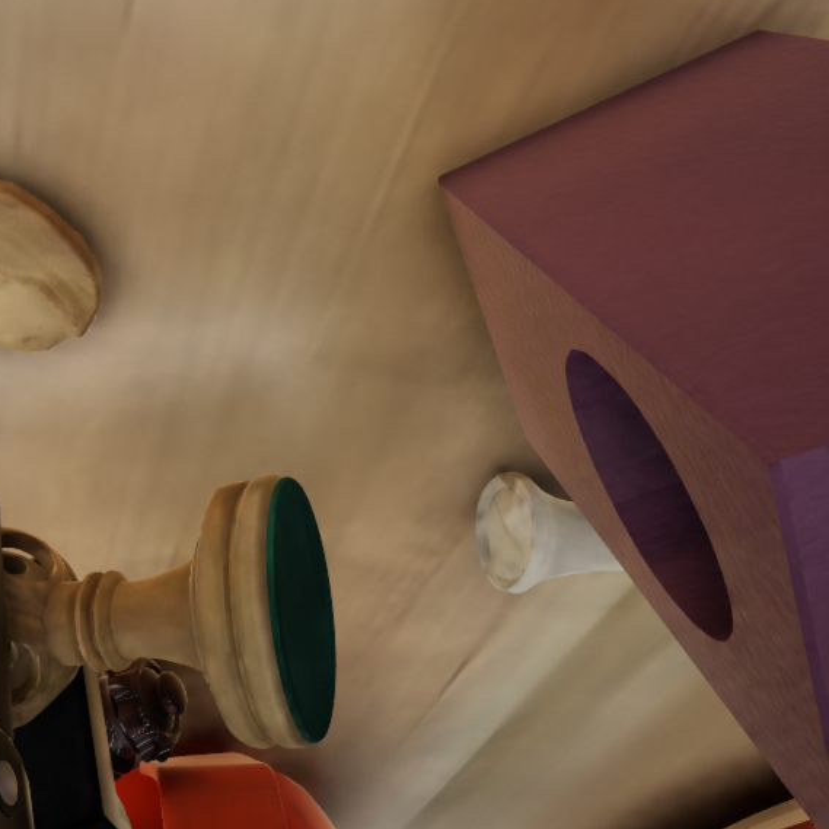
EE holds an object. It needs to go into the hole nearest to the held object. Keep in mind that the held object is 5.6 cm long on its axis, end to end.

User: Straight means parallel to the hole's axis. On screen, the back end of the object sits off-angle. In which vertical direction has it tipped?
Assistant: Up

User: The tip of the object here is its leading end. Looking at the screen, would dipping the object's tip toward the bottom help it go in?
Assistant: No

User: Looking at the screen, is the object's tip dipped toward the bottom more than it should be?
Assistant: Yes

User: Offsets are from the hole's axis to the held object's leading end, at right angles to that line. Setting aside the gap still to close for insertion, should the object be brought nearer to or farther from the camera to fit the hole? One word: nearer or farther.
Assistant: farther

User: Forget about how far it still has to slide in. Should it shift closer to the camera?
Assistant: No

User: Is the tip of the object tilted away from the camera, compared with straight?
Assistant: No
